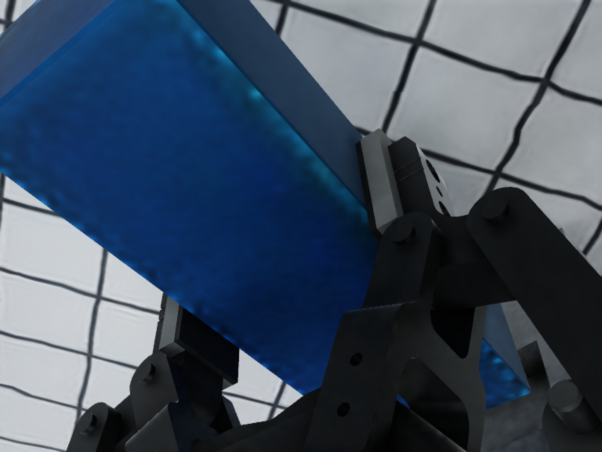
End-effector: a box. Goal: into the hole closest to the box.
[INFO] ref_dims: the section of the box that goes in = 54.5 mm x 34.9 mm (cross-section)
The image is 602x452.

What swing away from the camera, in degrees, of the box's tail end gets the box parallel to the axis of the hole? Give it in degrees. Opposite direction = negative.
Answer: +15
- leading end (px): (440, 379)
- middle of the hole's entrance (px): (475, 412)
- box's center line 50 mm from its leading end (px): (359, 302)
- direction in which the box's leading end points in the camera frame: [0.59, 0.57, 0.57]
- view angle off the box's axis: 38°
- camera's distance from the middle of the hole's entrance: 24.6 cm
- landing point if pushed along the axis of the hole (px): (476, 413)
